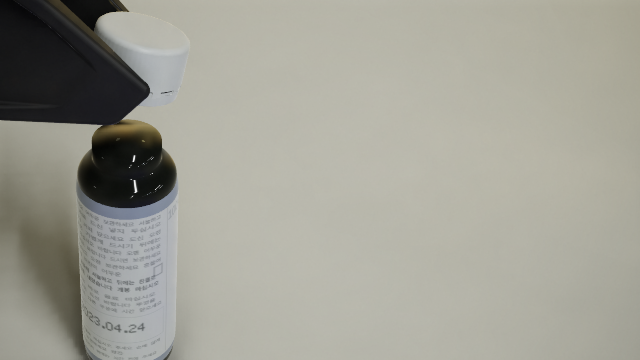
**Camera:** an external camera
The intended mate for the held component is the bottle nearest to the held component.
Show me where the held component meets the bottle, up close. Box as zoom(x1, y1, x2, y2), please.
zoom(30, 0, 220, 190)
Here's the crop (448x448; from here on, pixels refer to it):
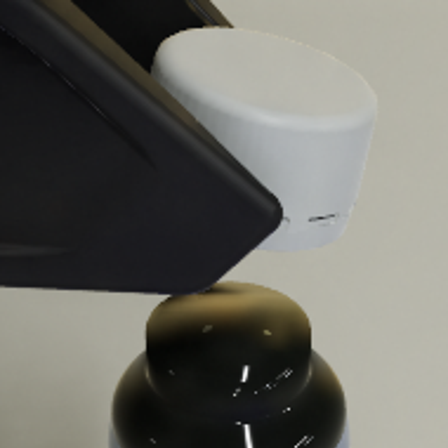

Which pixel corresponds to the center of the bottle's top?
(228, 330)

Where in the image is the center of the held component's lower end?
(238, 200)

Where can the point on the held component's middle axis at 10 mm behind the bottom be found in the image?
(262, 105)

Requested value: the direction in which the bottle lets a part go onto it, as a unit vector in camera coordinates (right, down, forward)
[-0.09, 0.77, 0.63]

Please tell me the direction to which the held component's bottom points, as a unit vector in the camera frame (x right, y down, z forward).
[-0.29, 0.85, 0.43]

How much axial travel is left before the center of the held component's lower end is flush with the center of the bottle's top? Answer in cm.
1.32 cm

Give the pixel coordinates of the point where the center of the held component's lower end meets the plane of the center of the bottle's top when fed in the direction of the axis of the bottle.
(240, 310)

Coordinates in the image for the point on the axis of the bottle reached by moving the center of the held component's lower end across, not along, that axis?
(226, 219)

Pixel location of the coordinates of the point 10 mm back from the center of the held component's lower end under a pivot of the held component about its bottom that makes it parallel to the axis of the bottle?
(237, 112)

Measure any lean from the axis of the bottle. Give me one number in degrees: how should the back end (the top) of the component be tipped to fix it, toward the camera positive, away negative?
+11°

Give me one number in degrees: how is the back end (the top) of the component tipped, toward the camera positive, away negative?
-11°

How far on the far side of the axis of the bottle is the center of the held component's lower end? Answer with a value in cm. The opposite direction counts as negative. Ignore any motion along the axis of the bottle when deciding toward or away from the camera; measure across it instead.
0.32

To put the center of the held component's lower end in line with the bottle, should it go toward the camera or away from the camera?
toward

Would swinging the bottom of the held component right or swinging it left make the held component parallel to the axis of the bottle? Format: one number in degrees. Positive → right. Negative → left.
13
